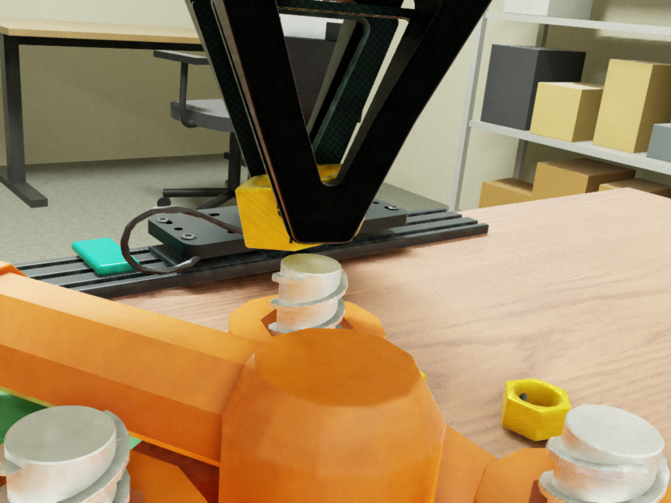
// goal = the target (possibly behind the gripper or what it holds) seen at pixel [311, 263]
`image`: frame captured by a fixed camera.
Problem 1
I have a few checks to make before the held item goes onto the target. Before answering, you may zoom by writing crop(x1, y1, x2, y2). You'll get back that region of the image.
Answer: crop(190, 150, 380, 340)
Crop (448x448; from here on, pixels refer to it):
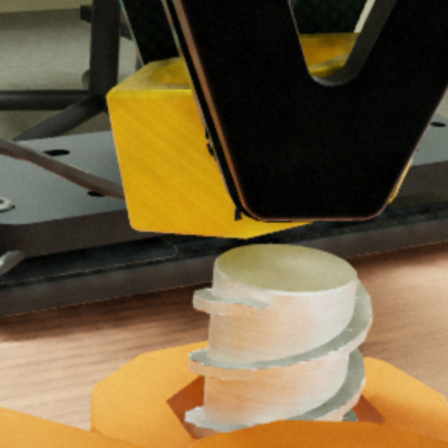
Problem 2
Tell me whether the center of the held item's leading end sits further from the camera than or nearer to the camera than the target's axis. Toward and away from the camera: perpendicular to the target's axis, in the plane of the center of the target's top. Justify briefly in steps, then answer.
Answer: Leading end at (275, 197), target at (286, 266)
Gap along the axis ≈ 5.8 mm
Pushed straight on, it lands at (272, 245)
Its miss has a component of 19.5 px further from the camera
Scale that way ≈ 2.98 px/mm
Offset = 19.5 / 2.98 = 6.5 mm
=> further
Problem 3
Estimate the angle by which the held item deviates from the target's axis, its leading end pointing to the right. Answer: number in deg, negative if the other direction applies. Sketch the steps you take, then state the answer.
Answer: Leading end at (275, 197)
10 mm back along its center line: (261, 112)
If it were straight, that would be at (282, 112)
The difference has a component of 21.1 px to the left
At about 8.93 px/mm, that's 21.1 / 8.93 = 2.4 mm
Its top leans asin(2.4 / 10) = 14° that way, so its leading end points to the right
=> 14
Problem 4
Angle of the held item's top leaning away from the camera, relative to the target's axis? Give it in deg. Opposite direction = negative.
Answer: 4
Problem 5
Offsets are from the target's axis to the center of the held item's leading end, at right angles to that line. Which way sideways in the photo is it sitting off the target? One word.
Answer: left
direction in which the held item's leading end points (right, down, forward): [0.15, 0.95, 0.26]
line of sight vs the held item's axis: 77°
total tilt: 14°
